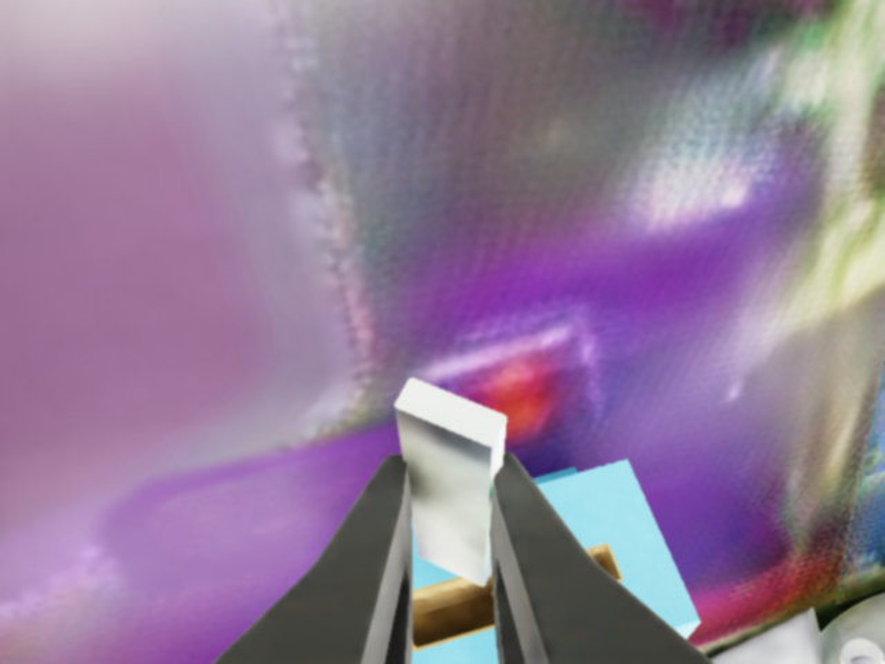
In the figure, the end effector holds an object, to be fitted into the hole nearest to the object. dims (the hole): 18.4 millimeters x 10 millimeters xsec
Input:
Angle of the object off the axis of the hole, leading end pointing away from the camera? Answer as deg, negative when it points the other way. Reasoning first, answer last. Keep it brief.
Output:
If it were straight, the object would be seen about 19° from end-on
It's seen about 18° from end-on
Its tail end leans 19 - 18 = 1° closer to the camera, so its leading end points farther from the camera
Answer: 1
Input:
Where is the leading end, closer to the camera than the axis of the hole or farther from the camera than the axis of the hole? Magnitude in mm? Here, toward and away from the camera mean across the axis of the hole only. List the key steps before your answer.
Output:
Leading end at [455, 559], hole at [454, 608]
Gap along the axis ≈ 17.7 mm
Pushed straight in, it lands at [457, 590]
Its miss has a component of 17.4 px farther from the camera
Scale that way ≈ 5.25 px/mm
Offset = 17.4 / 5.25 = 3.3 mm
Answer: Farther, 3.3 mm
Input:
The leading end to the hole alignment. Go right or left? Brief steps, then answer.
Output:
Leading end at [455, 559], hole at [454, 608]
Gap along the axis ≈ 17.7 mm
Pushed straight in, it lands at [457, 590]
Its miss has a component of 4.6 px right
Scale that way ≈ 5.19 px/mm
Offset = 4.6 / 5.19 = 0.9 mm
Answer: Left
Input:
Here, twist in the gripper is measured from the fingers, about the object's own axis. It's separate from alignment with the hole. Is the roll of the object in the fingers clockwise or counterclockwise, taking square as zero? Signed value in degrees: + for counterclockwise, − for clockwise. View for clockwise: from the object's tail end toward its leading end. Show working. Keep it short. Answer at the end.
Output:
Across its leading end, its midline runs from [422, 544] to [489, 575]
Square in the fingers, that would run from [418, 560] to [492, 558]
So it's rolled about 27° clockwise
Answer: -27
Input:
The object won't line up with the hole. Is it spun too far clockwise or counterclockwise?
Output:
It's spun 41° too far clockwise.
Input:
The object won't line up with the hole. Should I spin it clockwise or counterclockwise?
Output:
Spin it 41° counterclockwise.
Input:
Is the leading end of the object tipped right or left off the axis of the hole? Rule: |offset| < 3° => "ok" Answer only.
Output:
ok
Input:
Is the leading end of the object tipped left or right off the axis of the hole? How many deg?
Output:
Left, 1°
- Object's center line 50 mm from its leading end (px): [452, 430]
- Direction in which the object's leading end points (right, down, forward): [0.02, 0.56, 0.83]
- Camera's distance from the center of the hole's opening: 16.3 cm
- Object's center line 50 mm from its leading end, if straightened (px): [445, 425]
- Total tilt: 1°
